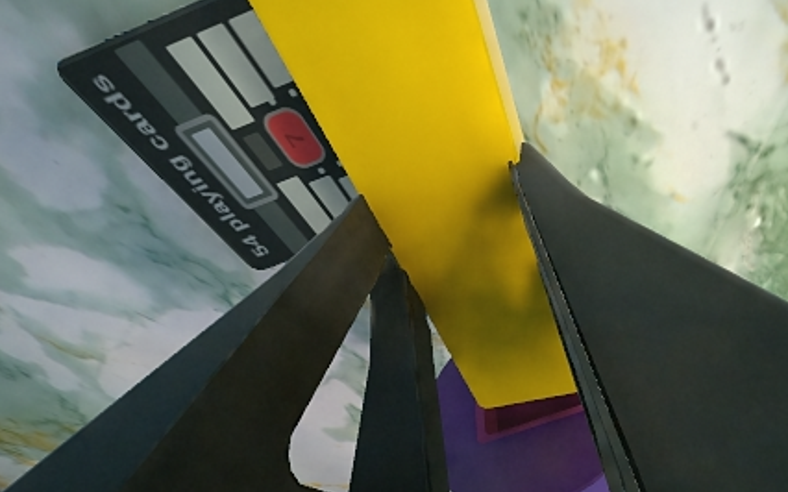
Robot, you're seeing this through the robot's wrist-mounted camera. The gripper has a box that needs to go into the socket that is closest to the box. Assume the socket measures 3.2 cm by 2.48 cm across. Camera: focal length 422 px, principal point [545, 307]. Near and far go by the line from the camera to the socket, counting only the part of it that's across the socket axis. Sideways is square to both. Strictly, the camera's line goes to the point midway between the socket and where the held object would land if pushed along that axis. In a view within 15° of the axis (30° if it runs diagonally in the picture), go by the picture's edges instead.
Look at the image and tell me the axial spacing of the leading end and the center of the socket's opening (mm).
13.4 mm
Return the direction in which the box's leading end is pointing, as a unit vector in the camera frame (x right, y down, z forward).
[0.23, 0.73, 0.64]
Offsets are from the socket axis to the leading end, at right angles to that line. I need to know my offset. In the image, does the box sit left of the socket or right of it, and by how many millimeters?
Right of it, 2.7 mm
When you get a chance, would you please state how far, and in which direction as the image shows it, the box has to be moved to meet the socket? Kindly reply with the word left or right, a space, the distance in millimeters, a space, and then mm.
left 2.7 mm
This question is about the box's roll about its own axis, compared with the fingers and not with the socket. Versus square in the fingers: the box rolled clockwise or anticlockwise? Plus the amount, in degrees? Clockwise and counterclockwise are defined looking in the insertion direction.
clockwise, 5 degrees
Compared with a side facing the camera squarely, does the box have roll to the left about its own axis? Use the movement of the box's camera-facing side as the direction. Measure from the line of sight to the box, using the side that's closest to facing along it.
yes
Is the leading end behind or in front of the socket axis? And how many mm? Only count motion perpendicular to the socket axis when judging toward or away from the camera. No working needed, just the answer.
in front, 6.4 mm
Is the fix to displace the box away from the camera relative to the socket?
Yes
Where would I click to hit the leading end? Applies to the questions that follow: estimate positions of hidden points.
[531, 371]
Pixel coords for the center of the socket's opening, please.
[529, 387]
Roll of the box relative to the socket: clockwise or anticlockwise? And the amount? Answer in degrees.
clockwise, 7 degrees
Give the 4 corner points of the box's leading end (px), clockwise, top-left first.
[486, 353], [575, 335], [583, 393], [481, 411]
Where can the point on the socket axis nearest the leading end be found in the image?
[515, 362]
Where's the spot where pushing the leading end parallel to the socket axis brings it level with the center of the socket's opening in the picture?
[544, 396]
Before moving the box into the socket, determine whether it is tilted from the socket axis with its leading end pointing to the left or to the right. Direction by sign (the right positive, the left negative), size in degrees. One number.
-5
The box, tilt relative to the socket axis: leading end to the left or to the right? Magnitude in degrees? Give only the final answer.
left, 5 degrees
